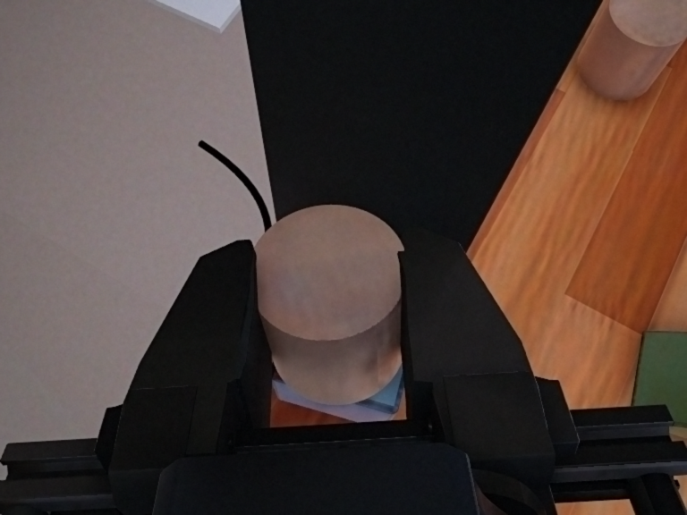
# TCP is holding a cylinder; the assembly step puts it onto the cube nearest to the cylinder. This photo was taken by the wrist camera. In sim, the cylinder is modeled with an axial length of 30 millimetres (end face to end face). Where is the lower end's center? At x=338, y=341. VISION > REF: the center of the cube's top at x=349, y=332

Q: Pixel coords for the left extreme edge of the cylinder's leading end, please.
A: x=271, y=343
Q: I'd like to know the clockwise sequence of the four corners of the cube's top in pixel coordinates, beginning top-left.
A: x=305, y=257, x=428, y=290, x=398, y=415, x=266, y=377
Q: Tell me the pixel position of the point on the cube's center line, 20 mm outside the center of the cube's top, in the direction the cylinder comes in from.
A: x=353, y=306
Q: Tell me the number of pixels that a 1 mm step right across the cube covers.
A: 4.4
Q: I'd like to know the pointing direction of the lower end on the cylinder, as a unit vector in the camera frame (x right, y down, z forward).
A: [0.06, 0.56, 0.83]
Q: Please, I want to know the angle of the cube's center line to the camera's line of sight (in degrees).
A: 15°
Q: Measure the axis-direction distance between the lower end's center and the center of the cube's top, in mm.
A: 6.5 mm
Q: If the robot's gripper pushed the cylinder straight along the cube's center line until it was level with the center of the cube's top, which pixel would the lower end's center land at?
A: x=337, y=348
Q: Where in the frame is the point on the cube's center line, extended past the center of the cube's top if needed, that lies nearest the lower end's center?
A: x=350, y=324
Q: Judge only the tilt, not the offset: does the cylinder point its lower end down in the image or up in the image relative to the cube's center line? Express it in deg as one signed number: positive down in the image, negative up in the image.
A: 12
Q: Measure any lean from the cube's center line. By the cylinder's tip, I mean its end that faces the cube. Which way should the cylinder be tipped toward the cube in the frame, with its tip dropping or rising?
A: rising
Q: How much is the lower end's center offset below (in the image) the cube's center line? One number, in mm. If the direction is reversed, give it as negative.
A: 3.8
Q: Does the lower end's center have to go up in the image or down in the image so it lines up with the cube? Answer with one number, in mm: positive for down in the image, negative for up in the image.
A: -3.8
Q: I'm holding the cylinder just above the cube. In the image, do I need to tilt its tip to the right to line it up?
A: No
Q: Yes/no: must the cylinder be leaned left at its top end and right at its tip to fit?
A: no
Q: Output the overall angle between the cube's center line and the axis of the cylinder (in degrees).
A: 13°
